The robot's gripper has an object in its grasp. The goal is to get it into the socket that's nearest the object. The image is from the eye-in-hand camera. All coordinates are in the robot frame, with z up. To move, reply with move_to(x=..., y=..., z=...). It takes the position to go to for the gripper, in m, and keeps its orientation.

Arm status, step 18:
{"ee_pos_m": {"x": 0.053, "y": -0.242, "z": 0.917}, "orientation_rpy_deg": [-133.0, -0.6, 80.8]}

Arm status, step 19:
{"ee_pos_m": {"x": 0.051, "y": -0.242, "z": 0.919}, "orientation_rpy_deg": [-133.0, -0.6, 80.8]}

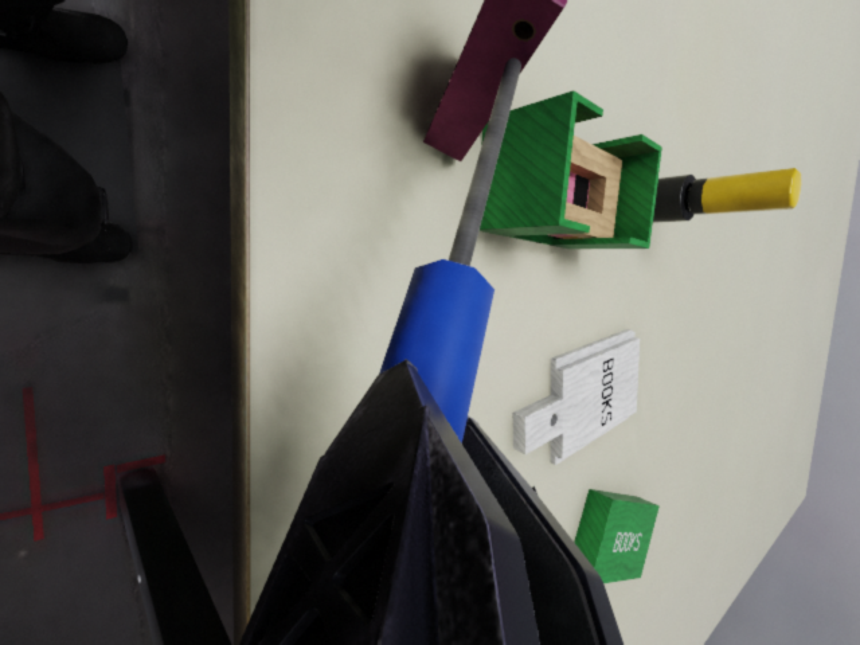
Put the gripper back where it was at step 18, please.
move_to(x=0.053, y=-0.242, z=0.917)
